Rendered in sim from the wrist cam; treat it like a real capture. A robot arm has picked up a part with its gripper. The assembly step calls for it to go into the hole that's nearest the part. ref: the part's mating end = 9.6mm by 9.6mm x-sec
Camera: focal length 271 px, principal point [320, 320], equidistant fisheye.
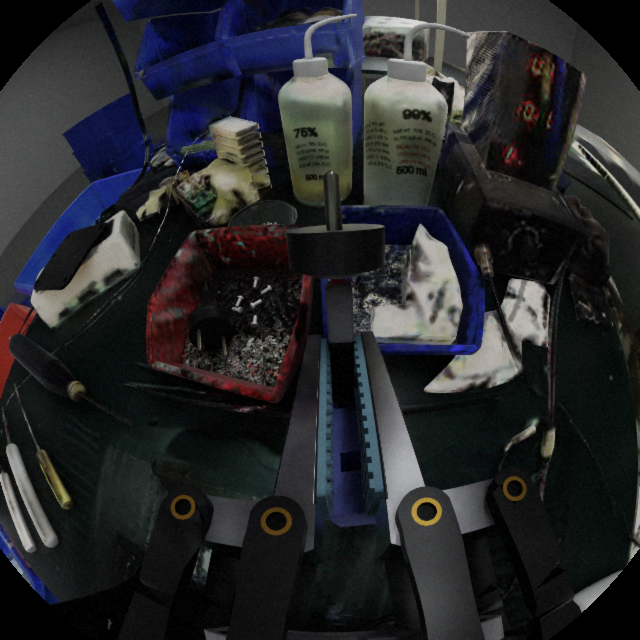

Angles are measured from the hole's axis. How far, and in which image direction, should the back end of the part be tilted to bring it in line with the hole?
12° to the left
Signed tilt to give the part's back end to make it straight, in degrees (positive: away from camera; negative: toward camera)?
-13°
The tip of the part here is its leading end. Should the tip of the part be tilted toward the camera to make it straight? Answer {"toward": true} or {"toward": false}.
{"toward": false}
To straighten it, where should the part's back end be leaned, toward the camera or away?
It should be leaned toward the camera.
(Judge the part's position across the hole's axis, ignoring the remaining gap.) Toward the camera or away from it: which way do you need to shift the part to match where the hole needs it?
Away
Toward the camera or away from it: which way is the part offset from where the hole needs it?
Toward
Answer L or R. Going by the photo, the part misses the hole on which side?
L
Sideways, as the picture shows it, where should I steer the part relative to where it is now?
Further right
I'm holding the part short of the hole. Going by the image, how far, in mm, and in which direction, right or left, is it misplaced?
1 mm, left
